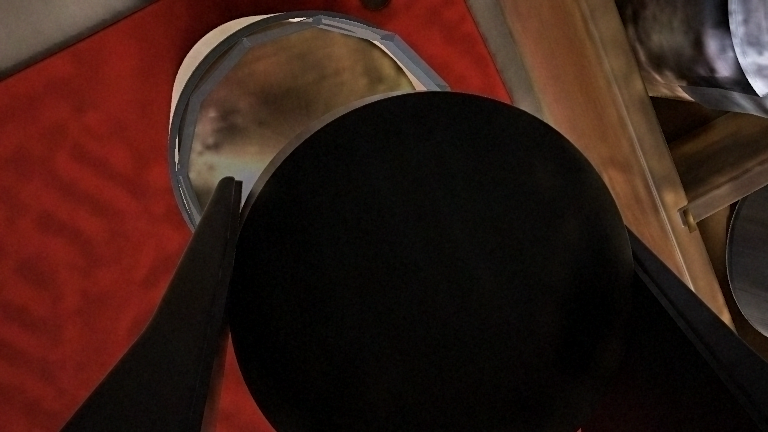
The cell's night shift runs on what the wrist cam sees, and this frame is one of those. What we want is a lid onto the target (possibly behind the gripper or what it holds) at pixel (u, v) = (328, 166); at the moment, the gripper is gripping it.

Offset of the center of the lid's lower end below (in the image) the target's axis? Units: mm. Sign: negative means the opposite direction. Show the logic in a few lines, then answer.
Leading end at (419, 280), target at (328, 166)
Gap along the axis ≈ 21.7 mm
Pushed straight on, it lands at (383, 245)
Its miss has a component of 80.6 px down in the image
Scale that way ≈ 6.35 px/mm
Offset = 80.6 / 6.35 = 12.7 mm
Final answer: 12.7
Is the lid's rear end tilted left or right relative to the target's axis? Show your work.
Leading end at (419, 280)
10 mm back along its center line: (436, 296)
If it were straight, that would be at (440, 300)
The difference has a component of 4.1 px left
At about 7.83 px/mm, that's 4.1 / 7.83 = 0.5 mm
Its rear end leans asin(0.5 / 10) = 3° that way, so its leading end points right
Final answer: left
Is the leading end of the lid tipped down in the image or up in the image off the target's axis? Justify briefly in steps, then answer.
Leading end at (419, 280)
10 mm back along its center line: (436, 296)
If it were straight, that would be at (440, 300)
The difference has a component of 4.5 px up in the image
At about 7.83 px/mm, that's 4.5 / 7.83 = 0.6 mm
Its rear end leans asin(0.6 / 10) = 3° that way, so its leading end points down in the image
Final answer: down
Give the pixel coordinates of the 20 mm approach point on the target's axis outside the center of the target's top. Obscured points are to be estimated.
(352, 186)
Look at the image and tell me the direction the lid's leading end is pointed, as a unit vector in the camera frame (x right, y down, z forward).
[-0.17, -0.13, 0.98]
